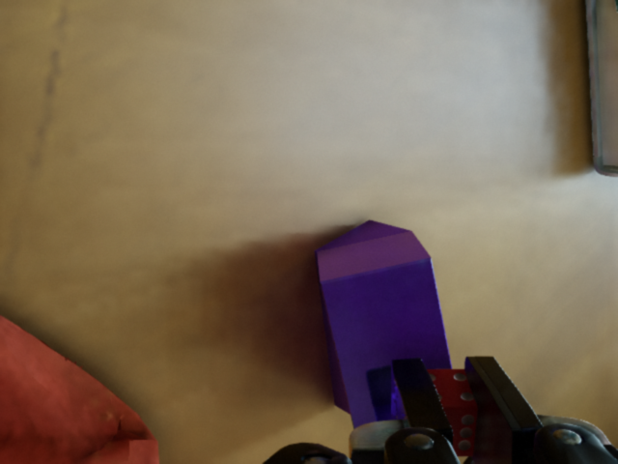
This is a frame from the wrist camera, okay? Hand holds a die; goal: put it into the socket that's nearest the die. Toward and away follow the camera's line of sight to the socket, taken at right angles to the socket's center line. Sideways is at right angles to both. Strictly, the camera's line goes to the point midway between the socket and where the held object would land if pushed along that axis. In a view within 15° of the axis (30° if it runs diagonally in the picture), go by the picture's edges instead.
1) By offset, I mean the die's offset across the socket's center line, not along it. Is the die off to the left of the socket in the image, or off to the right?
It's off to the right.
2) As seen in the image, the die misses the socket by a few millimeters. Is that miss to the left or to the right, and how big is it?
To the right, 9 mm
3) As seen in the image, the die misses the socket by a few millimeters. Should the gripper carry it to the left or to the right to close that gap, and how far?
To the left, 9 mm
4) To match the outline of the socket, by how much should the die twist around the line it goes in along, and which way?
Anticlockwise, 13°.
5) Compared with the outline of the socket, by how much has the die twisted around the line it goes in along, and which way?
Clockwise, 13°.
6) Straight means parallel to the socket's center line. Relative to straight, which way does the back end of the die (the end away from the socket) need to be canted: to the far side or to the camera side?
Camera side
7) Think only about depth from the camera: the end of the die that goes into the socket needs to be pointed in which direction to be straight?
Away from the camera
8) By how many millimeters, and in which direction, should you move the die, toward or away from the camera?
3 mm away from the camera
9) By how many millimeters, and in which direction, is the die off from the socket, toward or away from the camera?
3 mm toward the camera
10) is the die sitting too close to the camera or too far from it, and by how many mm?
too close to the camera, 3 mm
